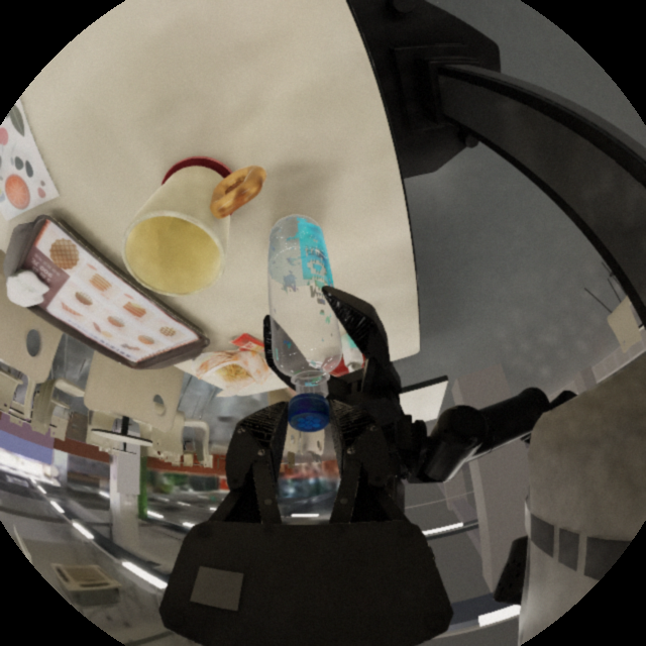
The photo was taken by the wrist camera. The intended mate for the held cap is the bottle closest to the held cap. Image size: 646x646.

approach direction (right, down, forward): [-0.13, -0.83, 0.54]
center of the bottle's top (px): [312, 396]

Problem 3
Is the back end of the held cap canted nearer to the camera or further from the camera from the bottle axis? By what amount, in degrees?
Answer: 23 degrees nearer

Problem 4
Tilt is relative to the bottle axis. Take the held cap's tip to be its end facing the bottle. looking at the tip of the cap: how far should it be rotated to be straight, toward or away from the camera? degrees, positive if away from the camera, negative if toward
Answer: -23°
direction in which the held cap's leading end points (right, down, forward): [-0.04, -0.57, 0.82]
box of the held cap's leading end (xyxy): [288, 392, 329, 416]
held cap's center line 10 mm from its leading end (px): [308, 415]
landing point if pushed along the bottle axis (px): [307, 395]

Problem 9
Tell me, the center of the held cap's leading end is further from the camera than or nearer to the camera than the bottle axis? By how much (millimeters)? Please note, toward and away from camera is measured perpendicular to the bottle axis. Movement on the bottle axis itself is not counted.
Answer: Can't tell exactly from this view: somewhere between 7.0 mm nearer and 5.0 mm further. A closer look or another angle would help.

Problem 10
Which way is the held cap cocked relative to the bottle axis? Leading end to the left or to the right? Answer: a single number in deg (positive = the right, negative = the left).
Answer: 5

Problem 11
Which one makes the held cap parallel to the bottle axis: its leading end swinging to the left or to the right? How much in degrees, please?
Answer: 5 degrees left
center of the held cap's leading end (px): [308, 405]
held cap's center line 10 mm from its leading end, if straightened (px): [310, 417]
